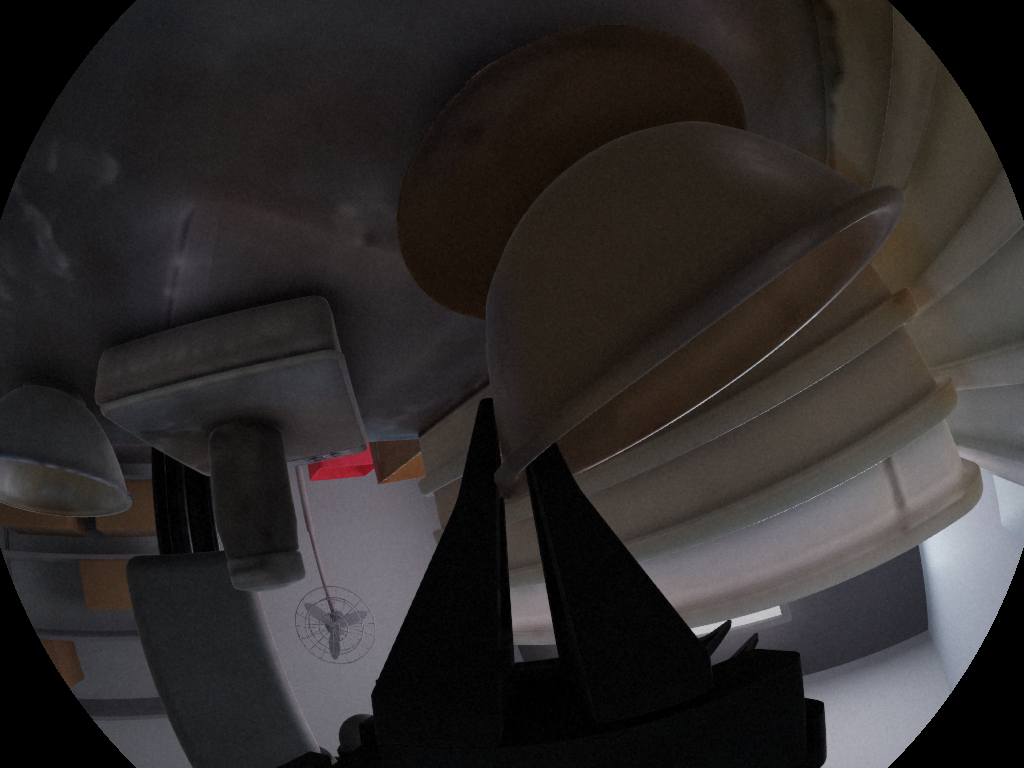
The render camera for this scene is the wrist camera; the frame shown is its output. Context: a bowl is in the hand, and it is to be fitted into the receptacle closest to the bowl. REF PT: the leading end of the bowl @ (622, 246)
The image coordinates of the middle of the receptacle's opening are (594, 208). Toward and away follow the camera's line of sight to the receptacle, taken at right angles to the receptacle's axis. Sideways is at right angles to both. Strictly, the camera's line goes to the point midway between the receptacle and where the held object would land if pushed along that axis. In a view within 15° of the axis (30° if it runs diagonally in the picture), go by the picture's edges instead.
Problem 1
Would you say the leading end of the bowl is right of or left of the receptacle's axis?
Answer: right

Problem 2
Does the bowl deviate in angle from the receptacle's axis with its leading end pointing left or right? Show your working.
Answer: Leading end at (622, 246)
50 mm back along its center line: (708, 359)
If it were straight, that would be at (693, 367)
The difference has a component of 16.6 px right
At about 3.11 px/mm, that's 16.6 / 3.11 = 5.3 mm
Its back end leans asin(5.3 / 50) = 6° that way, so its leading end points left
Answer: left

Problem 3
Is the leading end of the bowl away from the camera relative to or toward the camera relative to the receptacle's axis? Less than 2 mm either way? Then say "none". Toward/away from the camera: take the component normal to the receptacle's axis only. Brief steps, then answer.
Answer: Leading end at (622, 246), receptacle at (594, 208)
Gap along the axis ≈ 13.2 mm
Pushed straight in, it lands at (606, 221)
Its miss has a component of 17.3 px away from the camera
Scale that way ≈ 1.67 px/mm
Offset = 17.3 / 1.67 = 10.4 mm
Answer: away

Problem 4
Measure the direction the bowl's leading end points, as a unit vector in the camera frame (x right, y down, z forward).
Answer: [-0.44, -0.83, 0.35]
